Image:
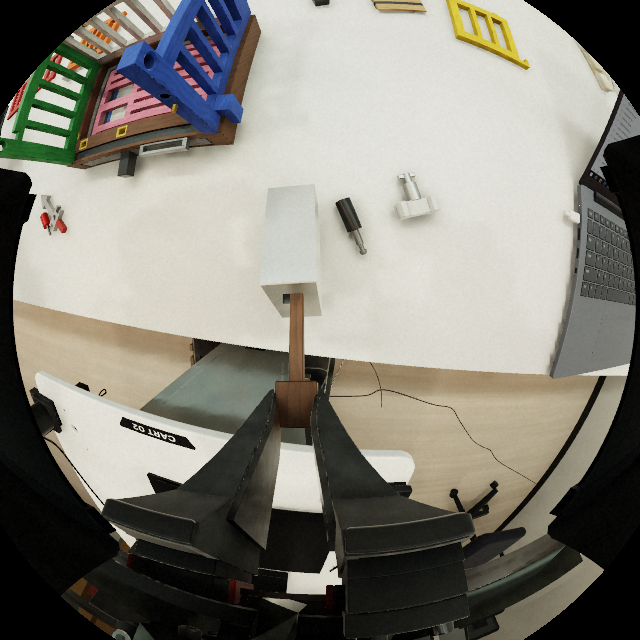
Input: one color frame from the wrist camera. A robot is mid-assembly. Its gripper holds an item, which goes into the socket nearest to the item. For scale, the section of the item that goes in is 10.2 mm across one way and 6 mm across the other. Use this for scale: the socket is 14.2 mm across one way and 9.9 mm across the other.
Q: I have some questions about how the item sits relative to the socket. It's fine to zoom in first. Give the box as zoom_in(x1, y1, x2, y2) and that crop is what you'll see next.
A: zoom_in(250, 230, 400, 380)
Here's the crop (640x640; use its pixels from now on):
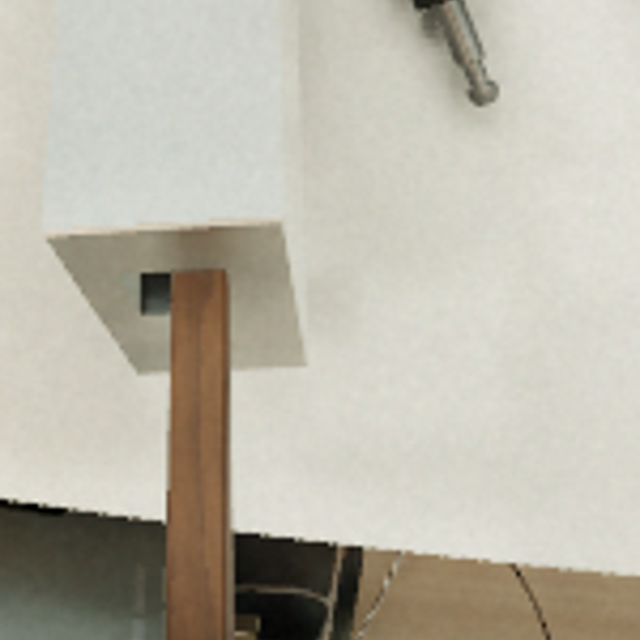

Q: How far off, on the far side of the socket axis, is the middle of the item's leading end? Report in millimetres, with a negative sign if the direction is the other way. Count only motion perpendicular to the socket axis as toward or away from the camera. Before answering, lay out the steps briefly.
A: Leading end at (201,277), socket at (170,293)
Gap along the axis ≈ 0.9 mm
Pushed straight in, it lands at (201,269)
Its miss has a component of 24.9 px closer to the camera
Scale that way ≈ 3.12 px/mm
Offset = 24.9 / 3.12 = 8.0 mm
Answer: -8.0

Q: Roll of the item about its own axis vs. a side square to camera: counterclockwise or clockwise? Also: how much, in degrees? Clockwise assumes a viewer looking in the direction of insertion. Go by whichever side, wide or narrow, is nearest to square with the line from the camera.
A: counterclockwise, 6°

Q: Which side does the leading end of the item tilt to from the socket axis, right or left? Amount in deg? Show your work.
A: Leading end at (201,277)
30 mm back along its center line: (200,549)
If it were straight, that would be at (203,549)
The difference has a component of 3.0 px left
At about 9.65 px/mm, that's 3.0 / 9.65 = 0.3 mm
Its back end leans asin(0.3 / 30) = 1° that way, so its leading end points right
Answer: right, 1°
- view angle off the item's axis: 69°
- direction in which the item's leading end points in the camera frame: [-0.02, -0.96, 0.27]
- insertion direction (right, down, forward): [-0.03, -0.96, 0.27]
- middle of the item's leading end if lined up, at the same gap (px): (170,301)
